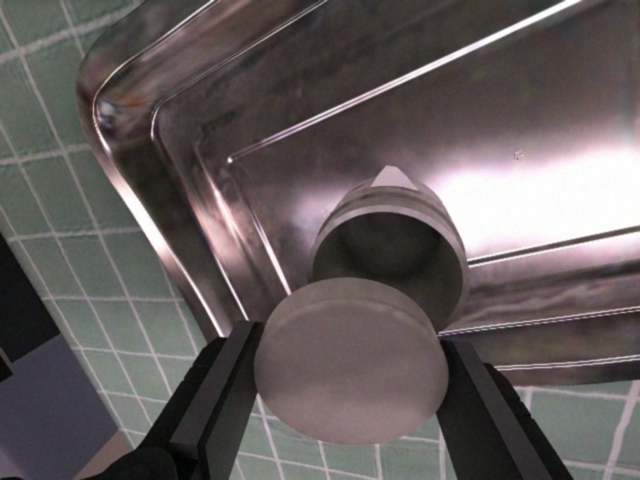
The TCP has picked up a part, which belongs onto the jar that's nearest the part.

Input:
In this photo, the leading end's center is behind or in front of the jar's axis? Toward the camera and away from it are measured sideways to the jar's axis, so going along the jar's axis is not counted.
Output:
Behind
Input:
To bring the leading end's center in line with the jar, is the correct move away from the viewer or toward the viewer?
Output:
Toward
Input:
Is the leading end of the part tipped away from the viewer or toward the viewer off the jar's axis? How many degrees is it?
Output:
Away, 1°
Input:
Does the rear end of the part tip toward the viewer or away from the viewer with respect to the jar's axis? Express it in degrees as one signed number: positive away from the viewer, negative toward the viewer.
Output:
-1
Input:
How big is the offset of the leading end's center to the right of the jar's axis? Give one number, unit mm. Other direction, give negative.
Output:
-6
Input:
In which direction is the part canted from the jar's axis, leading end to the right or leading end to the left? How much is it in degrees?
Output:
Left, 10°
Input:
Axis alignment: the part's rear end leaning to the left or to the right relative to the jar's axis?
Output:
Right
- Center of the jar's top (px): [382, 282]
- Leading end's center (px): [347, 352]
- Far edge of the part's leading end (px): [338, 411]
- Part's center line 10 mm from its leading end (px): [348, 378]
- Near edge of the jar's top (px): [397, 205]
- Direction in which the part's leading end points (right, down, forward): [0.08, -0.37, 0.92]
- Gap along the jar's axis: 6 mm
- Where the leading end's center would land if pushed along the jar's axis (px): [350, 339]
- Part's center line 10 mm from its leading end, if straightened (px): [341, 378]
